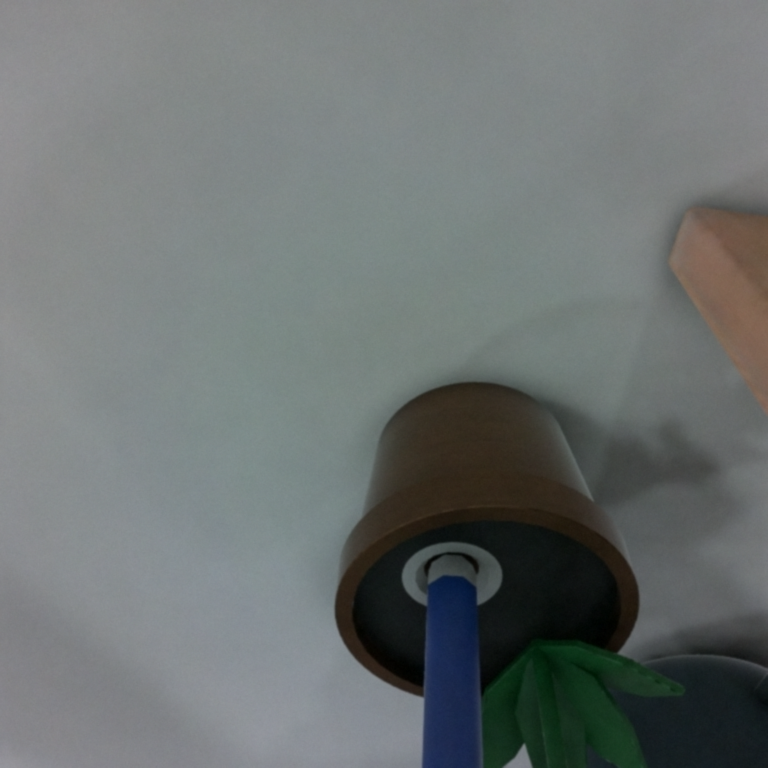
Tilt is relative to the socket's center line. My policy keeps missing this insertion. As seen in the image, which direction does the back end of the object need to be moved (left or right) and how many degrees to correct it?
Right, 2.3 degrees
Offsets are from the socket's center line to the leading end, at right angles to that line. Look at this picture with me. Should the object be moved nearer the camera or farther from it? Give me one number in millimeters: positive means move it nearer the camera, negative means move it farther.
-4.4 mm
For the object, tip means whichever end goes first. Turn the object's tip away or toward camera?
toward
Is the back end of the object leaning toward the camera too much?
Yes
